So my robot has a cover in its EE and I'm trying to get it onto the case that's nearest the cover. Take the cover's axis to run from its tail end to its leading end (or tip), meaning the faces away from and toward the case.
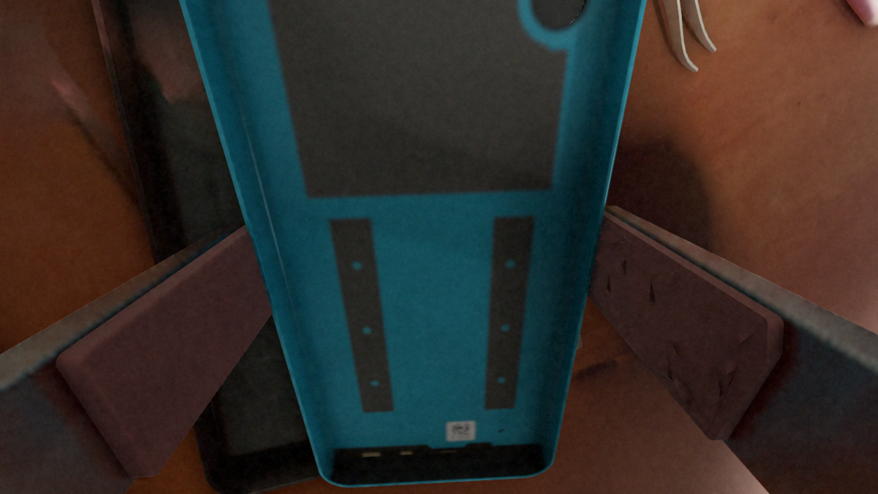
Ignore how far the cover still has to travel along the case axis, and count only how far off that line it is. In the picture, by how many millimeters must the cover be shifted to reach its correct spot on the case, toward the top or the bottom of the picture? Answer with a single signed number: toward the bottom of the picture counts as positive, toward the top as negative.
+2 mm

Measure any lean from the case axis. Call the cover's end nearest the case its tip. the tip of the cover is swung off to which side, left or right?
right

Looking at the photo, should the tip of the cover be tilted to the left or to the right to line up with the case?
To the left.

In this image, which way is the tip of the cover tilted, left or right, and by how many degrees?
Right, 13 degrees

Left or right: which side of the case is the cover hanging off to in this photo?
right

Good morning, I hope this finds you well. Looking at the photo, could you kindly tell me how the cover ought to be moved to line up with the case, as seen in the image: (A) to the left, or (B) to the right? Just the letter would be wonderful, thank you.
A

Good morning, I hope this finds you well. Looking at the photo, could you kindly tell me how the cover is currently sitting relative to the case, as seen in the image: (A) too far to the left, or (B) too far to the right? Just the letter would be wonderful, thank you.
B

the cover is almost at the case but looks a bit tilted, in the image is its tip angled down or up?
its tip is angled up.

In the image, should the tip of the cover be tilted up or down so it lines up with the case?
down

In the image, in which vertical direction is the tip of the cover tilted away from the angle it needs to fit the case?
Up
